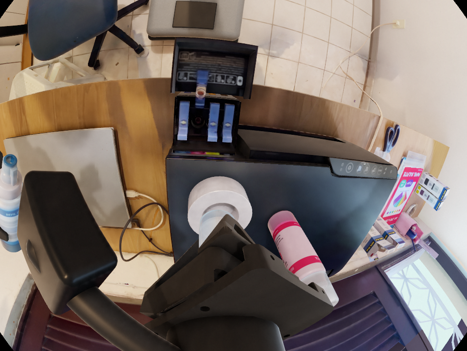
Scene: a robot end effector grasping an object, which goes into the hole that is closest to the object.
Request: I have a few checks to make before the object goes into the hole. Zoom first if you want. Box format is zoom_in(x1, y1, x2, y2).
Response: zoom_in(170, 170, 270, 270)
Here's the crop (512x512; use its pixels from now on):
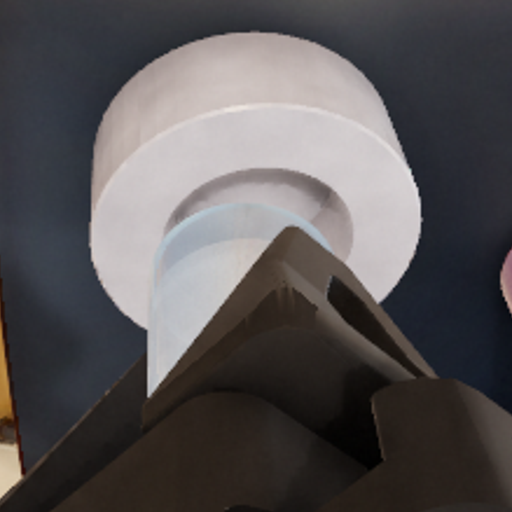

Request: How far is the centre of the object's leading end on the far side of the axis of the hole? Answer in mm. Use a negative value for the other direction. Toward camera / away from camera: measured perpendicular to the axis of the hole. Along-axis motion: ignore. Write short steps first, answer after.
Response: Leading end at [244, 282], hole at [258, 244]
Gap along the axis ≈ 14.6 mm
Pushed straight in, it lands at [236, 232]
Its miss has a component of 15.5 px closer to the camera
Scale that way ≈ 3.75 px/mm
Offset = 15.5 / 3.75 = 4.1 mm
Answer: -4.1

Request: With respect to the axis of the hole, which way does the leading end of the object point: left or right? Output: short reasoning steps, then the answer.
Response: Leading end at [244, 282]
10 mm back along its center line: [246, 314]
If it were straight, that would be at [250, 321]
The difference has a component of 2.7 px left
At about 5.64 px/mm, that's 2.7 / 5.64 = 0.5 mm
Its back end leans asin(0.5 / 10) = 3° that way, so its leading end points right
Answer: Right

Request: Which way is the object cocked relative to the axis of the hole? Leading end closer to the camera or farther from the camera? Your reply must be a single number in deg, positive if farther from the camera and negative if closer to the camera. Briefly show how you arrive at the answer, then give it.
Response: If it were straight, the object would be seen about 44° from end-on
It's seen about 34° from end-on
Its back end leans 44 - 34 = 10° closer to the camera, so its leading end points farther from the camera
Answer: 10

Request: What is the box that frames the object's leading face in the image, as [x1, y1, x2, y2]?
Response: [148, 201, 338, 356]

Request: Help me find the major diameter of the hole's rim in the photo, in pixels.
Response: 193

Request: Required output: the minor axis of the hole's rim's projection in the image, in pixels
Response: 142

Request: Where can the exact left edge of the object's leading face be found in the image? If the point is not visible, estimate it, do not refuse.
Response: [150, 294]
